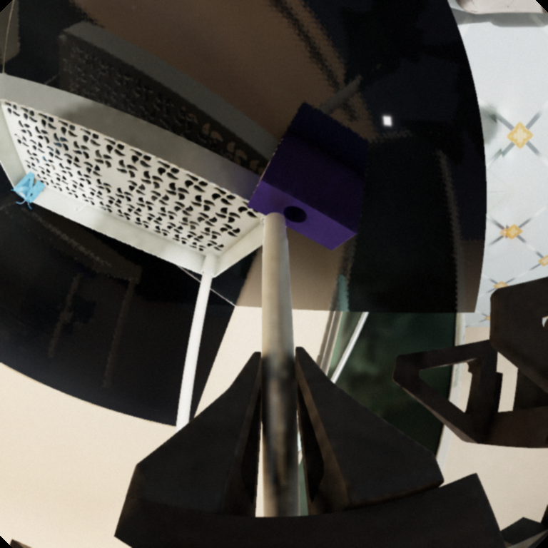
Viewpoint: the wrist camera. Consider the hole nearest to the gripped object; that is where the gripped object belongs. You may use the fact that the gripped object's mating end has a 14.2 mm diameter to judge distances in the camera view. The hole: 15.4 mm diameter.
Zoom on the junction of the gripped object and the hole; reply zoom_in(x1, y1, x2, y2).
zoom_in(240, 170, 360, 290)
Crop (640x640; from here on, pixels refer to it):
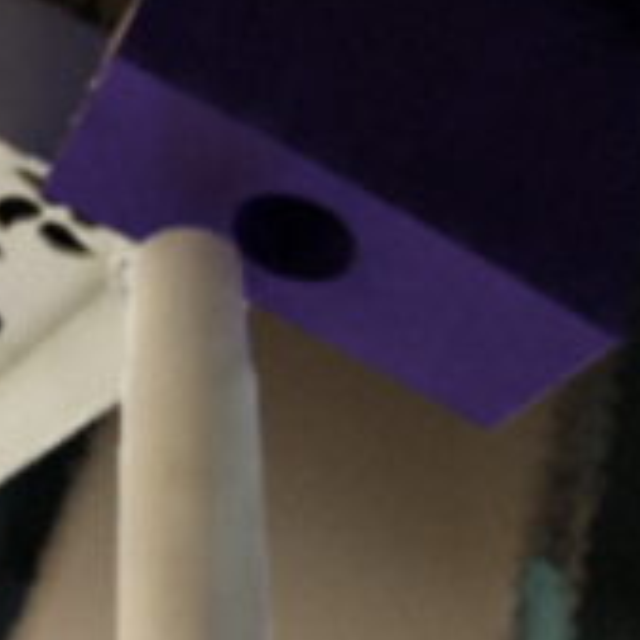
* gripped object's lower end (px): [185, 261]
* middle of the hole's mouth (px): [293, 239]
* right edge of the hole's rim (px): [354, 262]
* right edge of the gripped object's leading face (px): [240, 269]
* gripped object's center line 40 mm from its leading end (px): [193, 566]
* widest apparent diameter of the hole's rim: 130 px
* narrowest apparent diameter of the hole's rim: 81 px
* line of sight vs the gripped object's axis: 46.8°
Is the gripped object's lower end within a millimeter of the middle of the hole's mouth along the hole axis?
no
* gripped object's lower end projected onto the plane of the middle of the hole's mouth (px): [210, 199]
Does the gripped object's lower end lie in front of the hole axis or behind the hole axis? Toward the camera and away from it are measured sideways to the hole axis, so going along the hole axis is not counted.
in front
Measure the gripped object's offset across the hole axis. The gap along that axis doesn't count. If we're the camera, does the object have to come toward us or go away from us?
away from us
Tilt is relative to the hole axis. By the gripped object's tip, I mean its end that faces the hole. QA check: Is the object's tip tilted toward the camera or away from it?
The tip is tilted 8.5° away from the camera.
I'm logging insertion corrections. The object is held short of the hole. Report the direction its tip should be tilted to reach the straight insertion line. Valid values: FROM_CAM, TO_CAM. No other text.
TO_CAM
